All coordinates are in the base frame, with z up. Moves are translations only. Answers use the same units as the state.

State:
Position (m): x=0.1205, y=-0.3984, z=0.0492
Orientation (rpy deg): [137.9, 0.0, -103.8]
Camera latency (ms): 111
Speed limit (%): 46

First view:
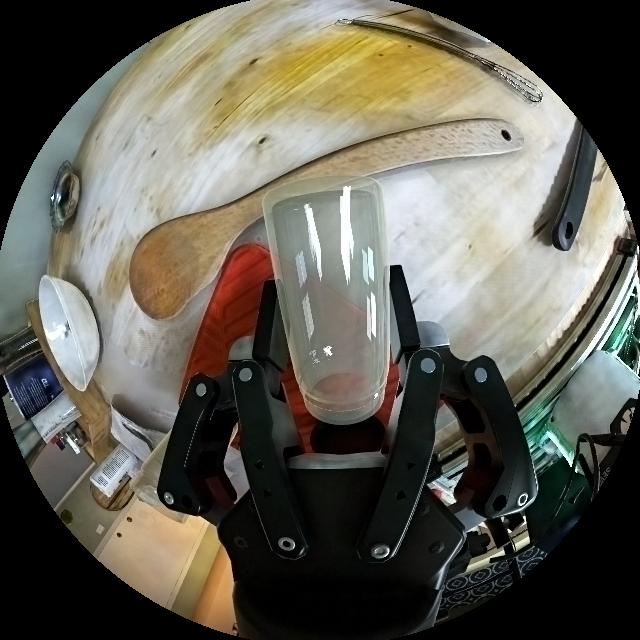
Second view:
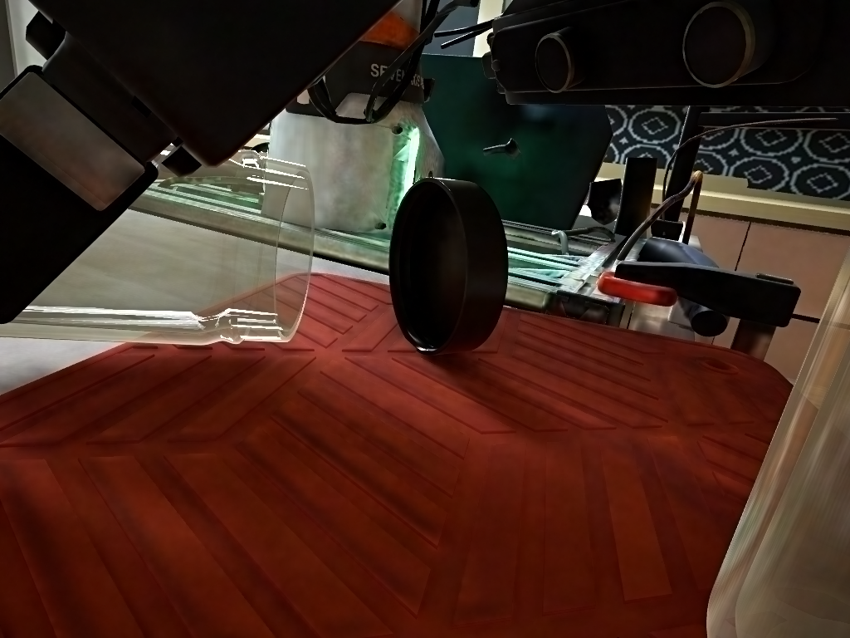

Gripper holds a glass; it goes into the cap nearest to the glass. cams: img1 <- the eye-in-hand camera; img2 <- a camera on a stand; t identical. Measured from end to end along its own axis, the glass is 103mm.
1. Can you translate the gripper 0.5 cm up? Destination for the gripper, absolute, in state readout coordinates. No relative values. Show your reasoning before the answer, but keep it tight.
Now at x=0.1205, y=-0.3984, z=0.0492
Move by x=0.0000, y=0.0000, z=0.0050
x: 0.1205 + 0.0000 = 0.1205
y: -0.3984 + 0.0000 = -0.3984
z: 0.0492 + 0.0050 = 0.0542
So: x=0.1205, y=-0.3984, z=0.0542
